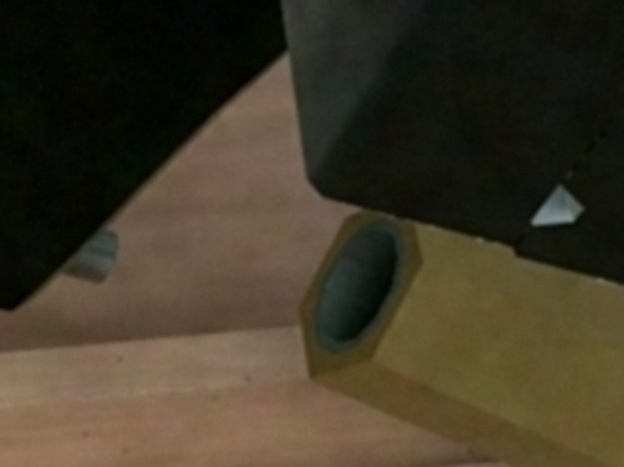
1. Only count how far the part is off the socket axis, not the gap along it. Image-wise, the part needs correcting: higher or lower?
Higher

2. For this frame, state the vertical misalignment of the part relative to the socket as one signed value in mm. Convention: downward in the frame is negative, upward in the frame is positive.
-6 mm

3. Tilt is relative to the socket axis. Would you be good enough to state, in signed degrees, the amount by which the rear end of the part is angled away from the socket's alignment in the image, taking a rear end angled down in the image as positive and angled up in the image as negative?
+7°

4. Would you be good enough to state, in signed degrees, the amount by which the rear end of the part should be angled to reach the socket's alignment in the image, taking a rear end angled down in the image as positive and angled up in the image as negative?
-7°

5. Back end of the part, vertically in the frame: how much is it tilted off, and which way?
7°, down

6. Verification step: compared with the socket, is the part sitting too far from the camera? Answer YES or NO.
YES

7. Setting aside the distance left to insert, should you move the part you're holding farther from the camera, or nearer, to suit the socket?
Nearer

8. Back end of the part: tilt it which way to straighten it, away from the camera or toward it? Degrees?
Toward the camera, 6°

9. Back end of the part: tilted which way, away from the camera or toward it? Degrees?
Away from the camera, 6°
